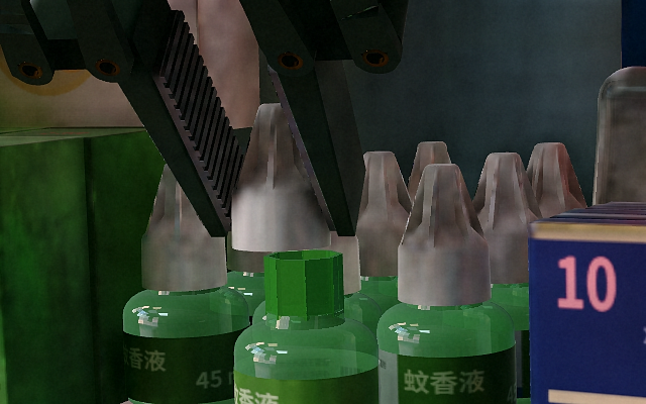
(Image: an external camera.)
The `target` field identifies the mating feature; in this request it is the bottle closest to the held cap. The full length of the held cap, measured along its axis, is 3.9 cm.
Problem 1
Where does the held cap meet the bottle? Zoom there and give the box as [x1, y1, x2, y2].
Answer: [130, 60, 360, 290]
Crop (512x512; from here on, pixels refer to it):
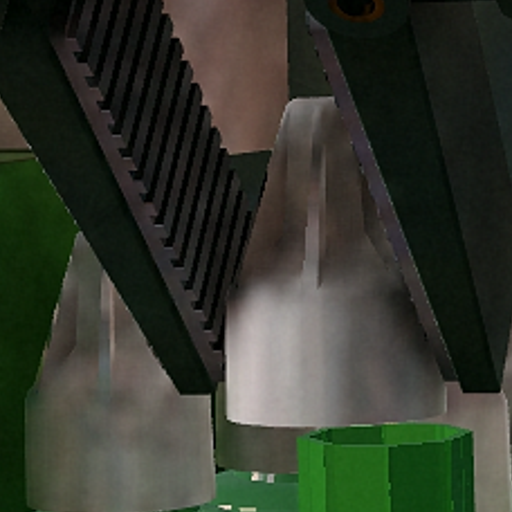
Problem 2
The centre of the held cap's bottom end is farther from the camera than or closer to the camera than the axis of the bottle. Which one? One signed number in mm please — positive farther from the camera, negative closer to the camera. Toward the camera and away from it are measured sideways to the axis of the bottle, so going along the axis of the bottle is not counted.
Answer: -1.7
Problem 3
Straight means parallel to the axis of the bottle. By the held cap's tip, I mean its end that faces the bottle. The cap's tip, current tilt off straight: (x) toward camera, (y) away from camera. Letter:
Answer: x
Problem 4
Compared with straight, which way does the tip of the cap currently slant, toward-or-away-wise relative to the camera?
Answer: Toward the camera
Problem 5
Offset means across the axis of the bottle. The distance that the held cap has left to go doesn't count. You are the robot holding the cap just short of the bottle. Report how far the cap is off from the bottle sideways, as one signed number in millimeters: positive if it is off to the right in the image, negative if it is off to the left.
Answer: -5.8 mm
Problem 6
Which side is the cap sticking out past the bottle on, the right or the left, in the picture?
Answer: left
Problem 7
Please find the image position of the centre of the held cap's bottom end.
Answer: (336, 416)
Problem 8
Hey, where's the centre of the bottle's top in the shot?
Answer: (384, 434)
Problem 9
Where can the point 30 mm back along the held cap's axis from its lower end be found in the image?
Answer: (329, 172)
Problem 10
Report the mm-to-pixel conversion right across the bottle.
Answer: 8.1
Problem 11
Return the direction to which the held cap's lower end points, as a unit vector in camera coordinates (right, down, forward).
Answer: [0.03, 1.00, 0.08]
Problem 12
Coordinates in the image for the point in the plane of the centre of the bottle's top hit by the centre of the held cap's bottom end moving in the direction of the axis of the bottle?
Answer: (337, 437)
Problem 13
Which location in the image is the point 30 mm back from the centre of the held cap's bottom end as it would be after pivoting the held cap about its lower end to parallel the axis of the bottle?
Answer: (328, 172)
